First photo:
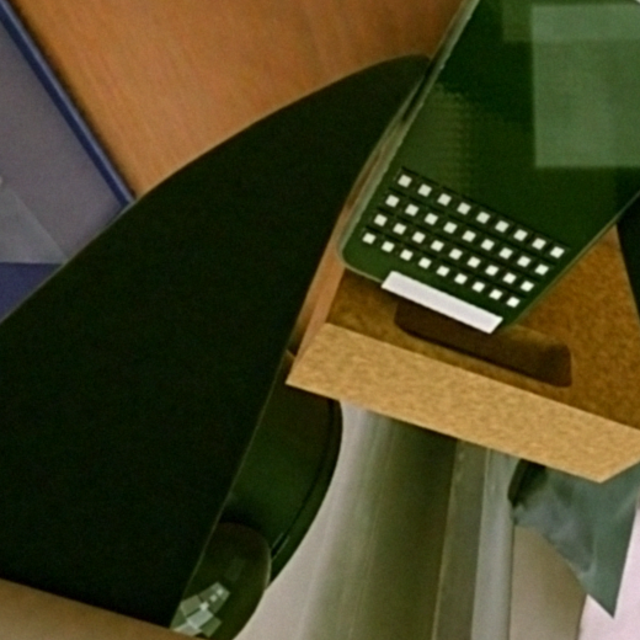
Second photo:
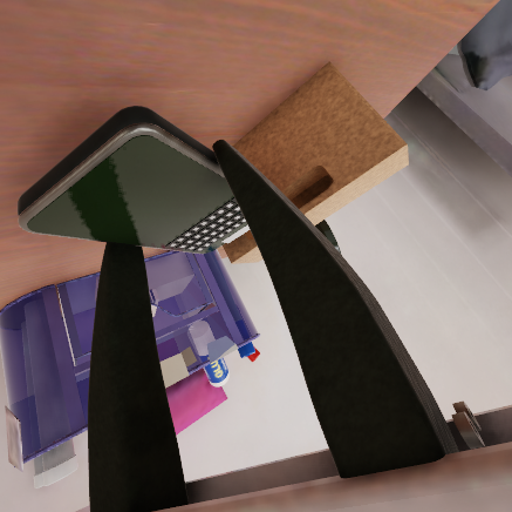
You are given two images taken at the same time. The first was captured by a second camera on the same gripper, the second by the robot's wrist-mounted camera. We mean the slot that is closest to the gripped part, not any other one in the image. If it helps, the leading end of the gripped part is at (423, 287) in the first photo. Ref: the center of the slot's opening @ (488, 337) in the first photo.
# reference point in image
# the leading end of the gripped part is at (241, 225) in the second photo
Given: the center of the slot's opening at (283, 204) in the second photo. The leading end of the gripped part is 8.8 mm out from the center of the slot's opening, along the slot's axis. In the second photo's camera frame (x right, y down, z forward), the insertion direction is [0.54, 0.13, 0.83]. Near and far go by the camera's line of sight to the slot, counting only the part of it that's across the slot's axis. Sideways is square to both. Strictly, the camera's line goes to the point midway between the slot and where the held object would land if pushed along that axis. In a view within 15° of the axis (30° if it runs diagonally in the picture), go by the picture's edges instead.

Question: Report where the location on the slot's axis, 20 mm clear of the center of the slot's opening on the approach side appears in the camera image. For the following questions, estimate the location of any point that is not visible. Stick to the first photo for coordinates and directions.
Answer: (520, 304)
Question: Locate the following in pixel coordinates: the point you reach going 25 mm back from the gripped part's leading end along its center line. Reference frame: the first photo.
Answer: (462, 231)
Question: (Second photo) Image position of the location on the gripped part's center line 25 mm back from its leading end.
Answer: (215, 217)
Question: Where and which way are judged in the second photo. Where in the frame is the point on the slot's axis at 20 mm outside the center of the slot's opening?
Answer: (269, 199)
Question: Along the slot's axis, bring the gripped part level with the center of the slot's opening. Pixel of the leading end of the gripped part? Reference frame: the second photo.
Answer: (248, 226)
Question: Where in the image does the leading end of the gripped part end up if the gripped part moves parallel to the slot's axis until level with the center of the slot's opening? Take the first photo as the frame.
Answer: (411, 303)
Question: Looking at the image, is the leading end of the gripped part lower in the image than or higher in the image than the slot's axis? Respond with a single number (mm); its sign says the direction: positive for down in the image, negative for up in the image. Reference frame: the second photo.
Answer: 17
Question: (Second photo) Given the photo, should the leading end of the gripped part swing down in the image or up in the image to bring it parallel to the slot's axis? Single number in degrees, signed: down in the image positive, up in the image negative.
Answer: -4
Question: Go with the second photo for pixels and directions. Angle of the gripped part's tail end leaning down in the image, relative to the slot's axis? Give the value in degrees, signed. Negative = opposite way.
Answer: -4
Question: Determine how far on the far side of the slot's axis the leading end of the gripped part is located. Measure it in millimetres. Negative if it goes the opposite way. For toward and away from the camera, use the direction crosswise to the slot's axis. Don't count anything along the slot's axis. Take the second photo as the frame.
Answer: 18
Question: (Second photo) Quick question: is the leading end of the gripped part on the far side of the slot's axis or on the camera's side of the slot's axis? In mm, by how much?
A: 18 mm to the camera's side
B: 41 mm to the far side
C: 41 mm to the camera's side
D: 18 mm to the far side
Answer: D
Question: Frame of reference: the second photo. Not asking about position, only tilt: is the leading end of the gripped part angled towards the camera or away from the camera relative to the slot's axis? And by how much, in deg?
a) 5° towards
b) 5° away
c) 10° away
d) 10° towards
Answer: a
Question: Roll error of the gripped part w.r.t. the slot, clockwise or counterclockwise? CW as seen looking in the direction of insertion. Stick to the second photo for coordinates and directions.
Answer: Clockwise
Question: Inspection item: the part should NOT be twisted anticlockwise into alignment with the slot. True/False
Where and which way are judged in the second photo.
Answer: False
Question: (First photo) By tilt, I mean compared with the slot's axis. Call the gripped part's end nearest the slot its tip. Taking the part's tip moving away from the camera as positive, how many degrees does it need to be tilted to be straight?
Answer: 5°
